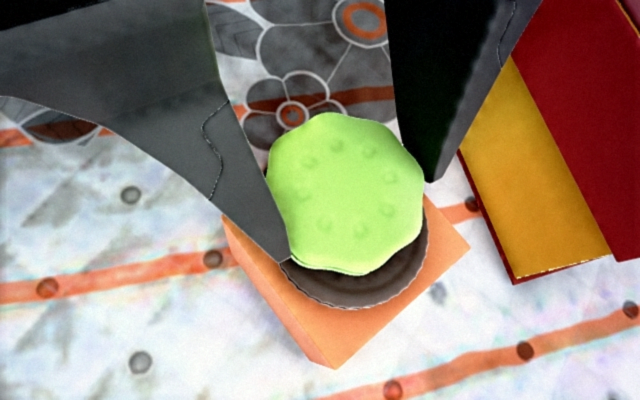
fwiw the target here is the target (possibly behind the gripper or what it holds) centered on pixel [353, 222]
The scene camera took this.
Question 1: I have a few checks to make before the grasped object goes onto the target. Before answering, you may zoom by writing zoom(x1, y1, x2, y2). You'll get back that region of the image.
zoom(200, 60, 530, 390)
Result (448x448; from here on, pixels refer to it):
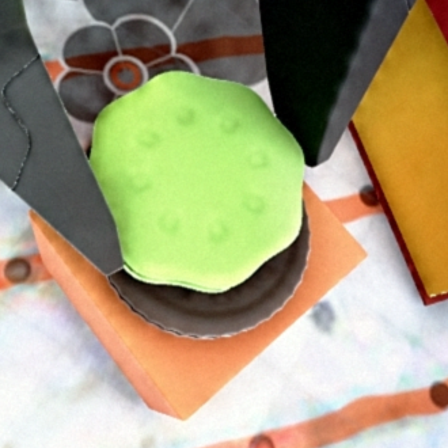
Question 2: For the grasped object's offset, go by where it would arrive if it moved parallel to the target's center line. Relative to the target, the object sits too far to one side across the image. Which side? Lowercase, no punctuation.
left
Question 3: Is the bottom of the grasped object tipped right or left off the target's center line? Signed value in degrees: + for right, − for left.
-1
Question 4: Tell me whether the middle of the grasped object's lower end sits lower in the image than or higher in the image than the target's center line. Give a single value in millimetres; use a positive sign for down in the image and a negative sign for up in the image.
-7.0
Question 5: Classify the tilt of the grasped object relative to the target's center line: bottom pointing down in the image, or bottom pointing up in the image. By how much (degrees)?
1 degree up
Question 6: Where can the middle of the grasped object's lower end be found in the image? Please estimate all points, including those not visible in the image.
[190, 185]
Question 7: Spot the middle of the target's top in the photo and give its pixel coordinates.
[207, 220]
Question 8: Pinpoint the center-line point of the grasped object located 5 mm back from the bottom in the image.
[195, 177]
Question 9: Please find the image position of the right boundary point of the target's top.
[311, 224]
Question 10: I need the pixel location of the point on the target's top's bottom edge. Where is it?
[211, 333]
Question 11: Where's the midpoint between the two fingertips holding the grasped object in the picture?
[215, 196]
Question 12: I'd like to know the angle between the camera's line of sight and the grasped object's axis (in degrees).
23
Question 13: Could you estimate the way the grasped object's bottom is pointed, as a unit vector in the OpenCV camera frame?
[-0.16, 0.32, 0.94]
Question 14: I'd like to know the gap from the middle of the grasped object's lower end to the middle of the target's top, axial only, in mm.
2.3
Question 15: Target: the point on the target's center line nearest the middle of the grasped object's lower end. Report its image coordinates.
[210, 217]
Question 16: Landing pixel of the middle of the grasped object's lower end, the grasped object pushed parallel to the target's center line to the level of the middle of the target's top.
[188, 188]
